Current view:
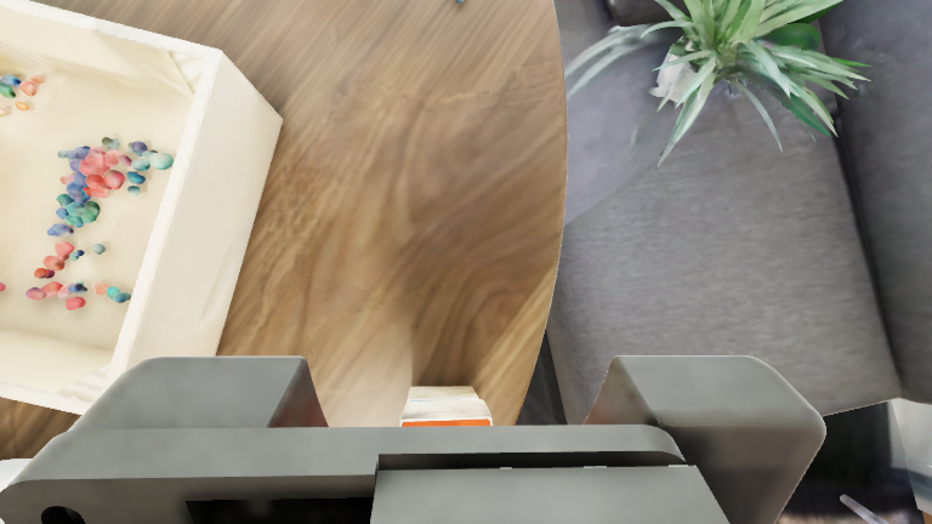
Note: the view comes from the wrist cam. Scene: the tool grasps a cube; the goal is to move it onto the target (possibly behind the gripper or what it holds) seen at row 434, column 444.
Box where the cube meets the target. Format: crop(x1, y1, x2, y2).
crop(360, 350, 520, 510)
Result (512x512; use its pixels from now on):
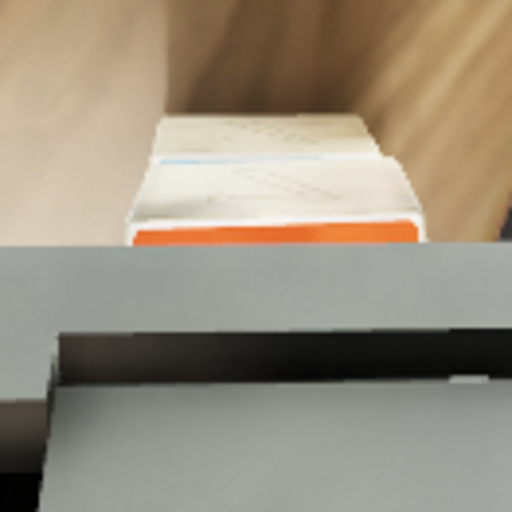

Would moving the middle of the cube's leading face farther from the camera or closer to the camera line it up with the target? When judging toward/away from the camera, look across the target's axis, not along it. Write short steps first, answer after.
Leading end at (276, 290), target at (270, 269)
Gap along the axis ≈ 14.3 mm
Pushed straight on, it lands at (274, 252)
Its miss has a component of 16.1 px closer to the camera
Scale that way ≈ 8.07 px/mm
Offset = 16.1 / 8.07 = 2.0 mm
Answer: farther
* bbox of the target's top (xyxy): [156, 155, 385, 385]
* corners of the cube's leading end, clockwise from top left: (146, 163), (397, 153), (405, 417), (151, 430)
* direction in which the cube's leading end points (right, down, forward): [-0.05, 0.08, 1.00]
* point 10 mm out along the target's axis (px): (271, 295)
